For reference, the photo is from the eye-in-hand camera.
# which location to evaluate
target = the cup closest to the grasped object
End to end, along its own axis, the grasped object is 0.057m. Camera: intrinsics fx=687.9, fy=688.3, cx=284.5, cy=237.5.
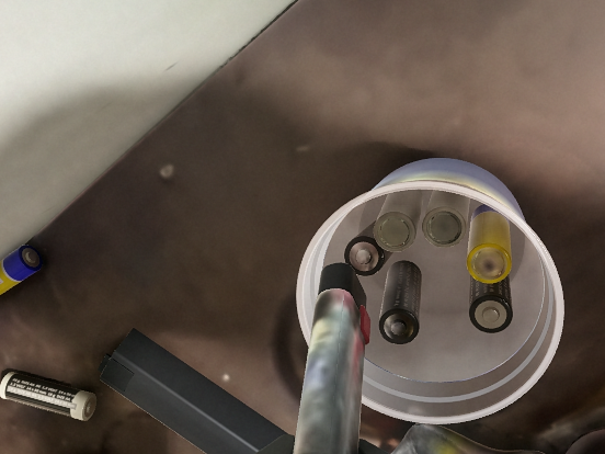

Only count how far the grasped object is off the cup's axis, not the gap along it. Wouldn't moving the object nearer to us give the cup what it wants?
No

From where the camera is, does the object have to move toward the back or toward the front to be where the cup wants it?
back

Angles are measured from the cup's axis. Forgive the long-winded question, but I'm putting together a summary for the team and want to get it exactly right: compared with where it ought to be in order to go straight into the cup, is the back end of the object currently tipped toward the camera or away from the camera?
Away

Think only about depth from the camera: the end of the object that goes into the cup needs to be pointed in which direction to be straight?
Away from the camera

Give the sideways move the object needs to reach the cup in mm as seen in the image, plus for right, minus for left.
+23.1 mm

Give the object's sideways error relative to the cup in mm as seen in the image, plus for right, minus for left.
-23.1 mm

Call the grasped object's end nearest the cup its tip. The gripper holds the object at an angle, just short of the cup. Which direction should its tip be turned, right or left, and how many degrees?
Right, 12.2 degrees

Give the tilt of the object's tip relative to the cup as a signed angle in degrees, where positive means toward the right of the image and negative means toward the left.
-12.2°
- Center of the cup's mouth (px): (422, 309)
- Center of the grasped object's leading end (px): (344, 284)
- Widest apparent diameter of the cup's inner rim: 254 px
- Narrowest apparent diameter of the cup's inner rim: 226 px
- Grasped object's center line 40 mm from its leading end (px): (331, 410)
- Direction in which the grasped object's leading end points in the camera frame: [0.14, -0.63, 0.76]
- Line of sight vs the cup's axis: 24.7 degrees
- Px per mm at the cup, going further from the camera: 2.9
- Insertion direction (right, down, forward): [0.28, -0.31, 0.91]
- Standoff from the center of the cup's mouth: 35.2 mm
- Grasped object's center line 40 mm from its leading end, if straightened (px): (306, 356)
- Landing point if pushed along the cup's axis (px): (366, 241)
